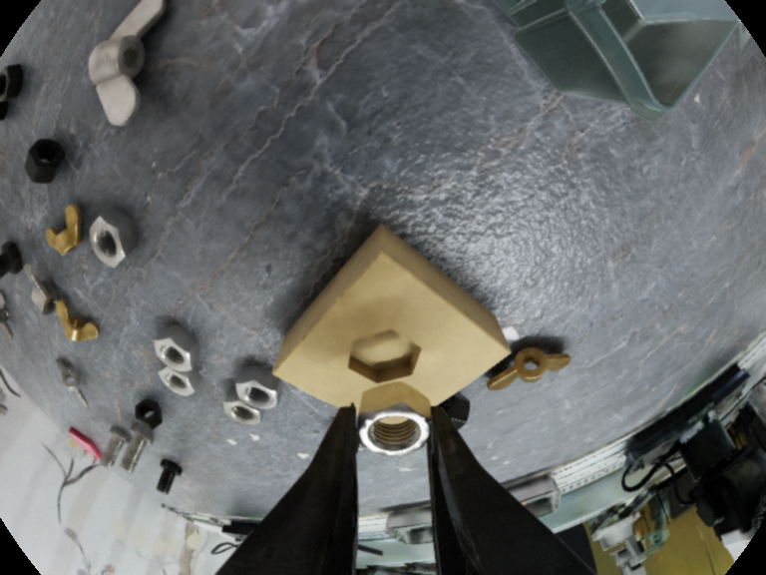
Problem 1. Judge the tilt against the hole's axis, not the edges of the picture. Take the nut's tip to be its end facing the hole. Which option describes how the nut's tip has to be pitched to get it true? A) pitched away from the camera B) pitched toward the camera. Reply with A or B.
B

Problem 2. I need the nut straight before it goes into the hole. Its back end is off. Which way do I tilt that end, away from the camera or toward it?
Away from the camera.

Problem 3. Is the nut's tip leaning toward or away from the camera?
It's leaning away from the camera.

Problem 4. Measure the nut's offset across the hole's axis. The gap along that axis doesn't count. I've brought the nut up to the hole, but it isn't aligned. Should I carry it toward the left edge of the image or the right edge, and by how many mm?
The left edge, 3 mm

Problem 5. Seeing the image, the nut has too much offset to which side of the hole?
The right

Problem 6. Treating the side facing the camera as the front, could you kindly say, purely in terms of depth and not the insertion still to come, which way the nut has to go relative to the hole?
Toward the front
